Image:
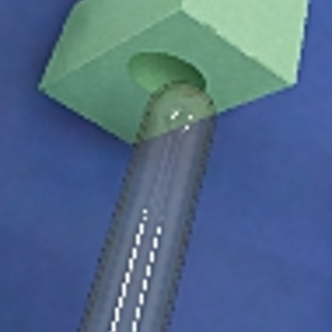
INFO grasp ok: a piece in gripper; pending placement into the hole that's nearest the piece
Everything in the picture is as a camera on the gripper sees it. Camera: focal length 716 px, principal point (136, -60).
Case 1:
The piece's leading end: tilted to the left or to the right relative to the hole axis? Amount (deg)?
left, 0.2°
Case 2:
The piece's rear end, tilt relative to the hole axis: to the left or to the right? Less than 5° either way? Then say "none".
none
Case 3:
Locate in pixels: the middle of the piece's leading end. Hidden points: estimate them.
(188, 87)
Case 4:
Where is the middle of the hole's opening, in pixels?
(165, 75)
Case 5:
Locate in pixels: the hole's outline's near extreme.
(171, 55)
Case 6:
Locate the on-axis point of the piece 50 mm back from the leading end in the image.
(137, 277)
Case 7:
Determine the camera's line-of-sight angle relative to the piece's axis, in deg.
60.7°
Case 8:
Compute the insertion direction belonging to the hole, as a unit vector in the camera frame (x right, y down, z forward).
[0.28, -0.73, 0.63]
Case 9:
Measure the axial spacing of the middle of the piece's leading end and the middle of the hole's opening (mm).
1.1 mm
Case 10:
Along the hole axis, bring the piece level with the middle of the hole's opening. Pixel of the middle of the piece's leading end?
(189, 83)
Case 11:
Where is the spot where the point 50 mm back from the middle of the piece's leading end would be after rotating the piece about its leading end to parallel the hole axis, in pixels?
(136, 276)
